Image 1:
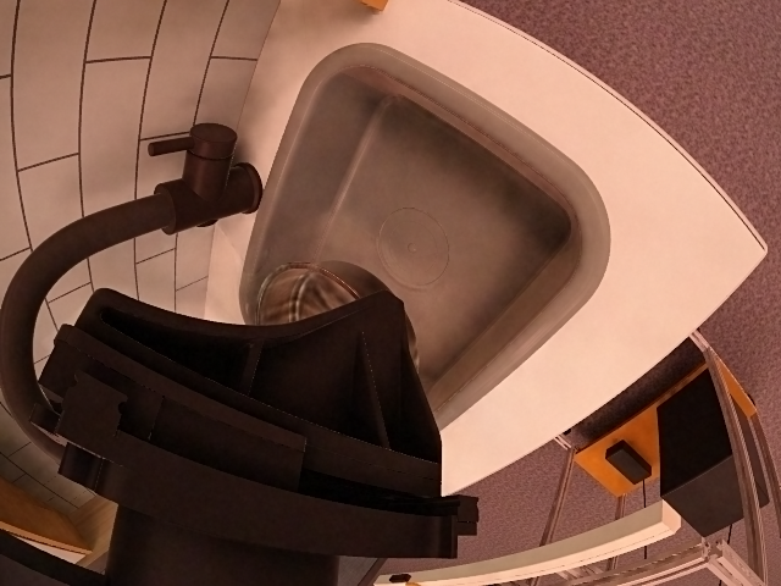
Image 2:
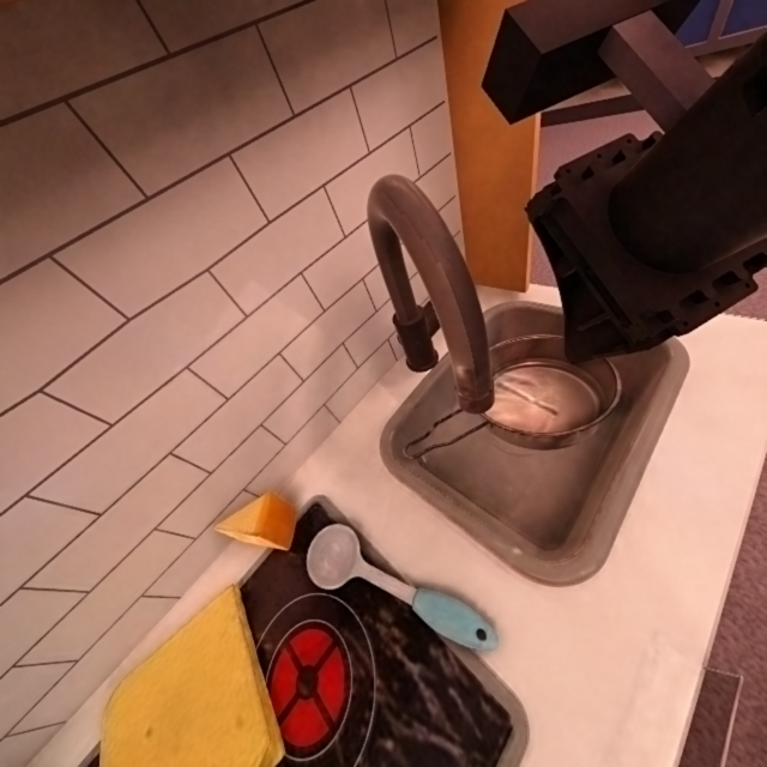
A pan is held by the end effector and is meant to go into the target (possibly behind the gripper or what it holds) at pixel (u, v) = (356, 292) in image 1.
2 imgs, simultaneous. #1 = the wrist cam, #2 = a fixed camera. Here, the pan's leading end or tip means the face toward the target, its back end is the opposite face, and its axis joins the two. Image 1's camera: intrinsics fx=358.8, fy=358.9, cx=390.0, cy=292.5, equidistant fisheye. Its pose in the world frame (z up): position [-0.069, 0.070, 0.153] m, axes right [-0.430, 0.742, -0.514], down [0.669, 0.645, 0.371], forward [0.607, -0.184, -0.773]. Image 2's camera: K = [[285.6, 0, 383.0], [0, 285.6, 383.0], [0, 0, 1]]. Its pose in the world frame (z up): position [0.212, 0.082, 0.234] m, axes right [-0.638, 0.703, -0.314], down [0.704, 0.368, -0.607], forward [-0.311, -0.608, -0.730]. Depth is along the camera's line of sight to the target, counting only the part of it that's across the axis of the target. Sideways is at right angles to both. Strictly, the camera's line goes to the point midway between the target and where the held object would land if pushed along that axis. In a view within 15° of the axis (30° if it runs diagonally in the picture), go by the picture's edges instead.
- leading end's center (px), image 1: (351, 338)
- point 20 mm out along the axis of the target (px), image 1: (334, 306)
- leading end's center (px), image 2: (534, 402)
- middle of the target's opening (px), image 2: (521, 395)
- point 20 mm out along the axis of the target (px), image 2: (522, 381)
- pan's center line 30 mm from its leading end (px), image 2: (535, 377)
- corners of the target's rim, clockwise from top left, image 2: (498, 299), (685, 337), (567, 587), (375, 447)
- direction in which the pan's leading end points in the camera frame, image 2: [0.34, 0.67, 0.66]
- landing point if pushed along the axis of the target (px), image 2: (533, 413)
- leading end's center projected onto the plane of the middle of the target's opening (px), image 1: (368, 325)
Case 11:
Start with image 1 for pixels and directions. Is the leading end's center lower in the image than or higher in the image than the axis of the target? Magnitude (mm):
lower, 19.2 mm
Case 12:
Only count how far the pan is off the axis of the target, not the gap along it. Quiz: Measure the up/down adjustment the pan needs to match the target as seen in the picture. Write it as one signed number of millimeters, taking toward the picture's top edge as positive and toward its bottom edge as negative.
+19.2 mm
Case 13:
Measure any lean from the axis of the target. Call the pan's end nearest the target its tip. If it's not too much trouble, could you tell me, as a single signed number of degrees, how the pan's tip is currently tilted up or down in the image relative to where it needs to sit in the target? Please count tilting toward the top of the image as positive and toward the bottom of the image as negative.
-5.3°
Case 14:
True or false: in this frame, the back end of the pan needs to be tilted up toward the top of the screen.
False
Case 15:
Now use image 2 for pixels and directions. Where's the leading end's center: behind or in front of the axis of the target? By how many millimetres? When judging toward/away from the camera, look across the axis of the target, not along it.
in front, 17.6 mm
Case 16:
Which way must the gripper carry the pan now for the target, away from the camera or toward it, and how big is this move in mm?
Away from the camera, 17.6 mm.
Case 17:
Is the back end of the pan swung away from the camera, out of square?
Yes
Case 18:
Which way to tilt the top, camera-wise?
Toward the camera.
